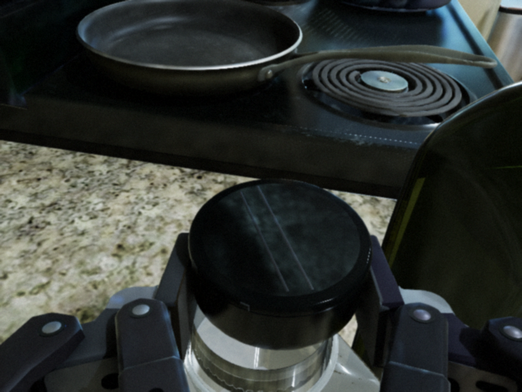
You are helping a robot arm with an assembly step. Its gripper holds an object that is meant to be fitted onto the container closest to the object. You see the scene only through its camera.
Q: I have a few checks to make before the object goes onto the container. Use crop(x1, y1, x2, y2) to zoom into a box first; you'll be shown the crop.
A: crop(190, 82, 500, 392)
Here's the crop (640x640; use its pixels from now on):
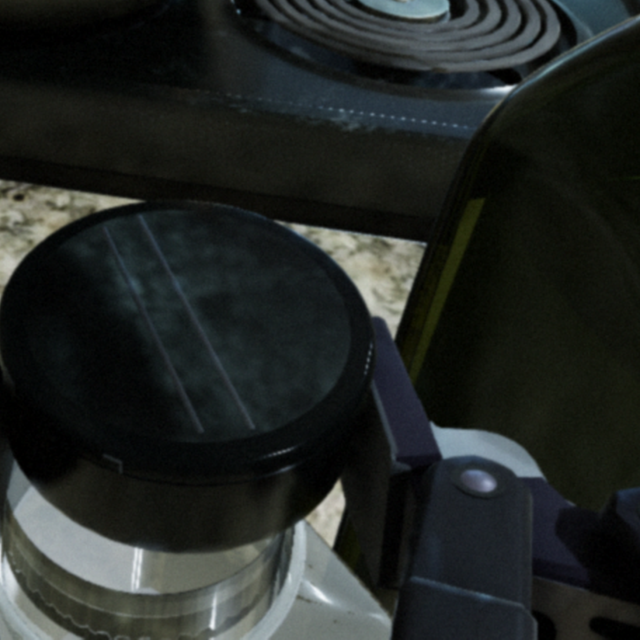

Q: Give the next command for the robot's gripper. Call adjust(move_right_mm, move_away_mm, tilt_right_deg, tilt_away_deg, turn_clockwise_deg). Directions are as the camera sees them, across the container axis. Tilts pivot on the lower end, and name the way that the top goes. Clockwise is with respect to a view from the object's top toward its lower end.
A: adjust(-3.7, -5.4, 0, 1, 0)
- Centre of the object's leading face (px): [177, 398]
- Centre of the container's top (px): [148, 459]
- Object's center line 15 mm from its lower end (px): [184, 332]
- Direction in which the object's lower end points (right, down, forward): [-0.05, 0.77, 0.64]
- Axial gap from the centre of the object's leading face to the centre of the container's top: 8.9 mm
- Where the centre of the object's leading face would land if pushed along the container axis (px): [173, 435]
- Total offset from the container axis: 6.6 mm
